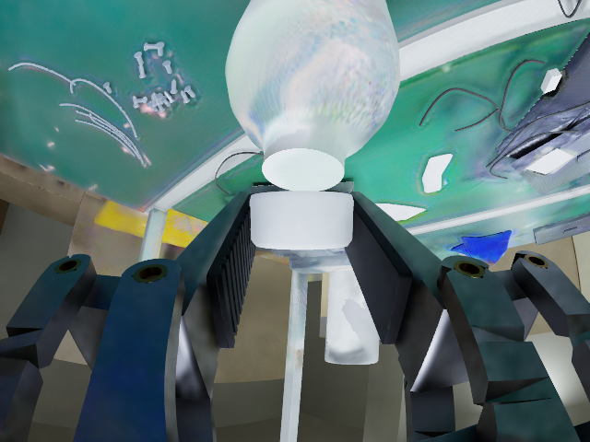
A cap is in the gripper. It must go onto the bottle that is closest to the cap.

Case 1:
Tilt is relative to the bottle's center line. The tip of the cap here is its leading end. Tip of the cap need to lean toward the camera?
No

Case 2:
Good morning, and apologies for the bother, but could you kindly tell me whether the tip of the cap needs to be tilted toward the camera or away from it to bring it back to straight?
Away

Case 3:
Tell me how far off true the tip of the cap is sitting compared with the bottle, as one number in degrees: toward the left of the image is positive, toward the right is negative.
3.6°

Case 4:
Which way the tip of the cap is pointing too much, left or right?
It points too much to the left.

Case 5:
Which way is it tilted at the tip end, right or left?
left
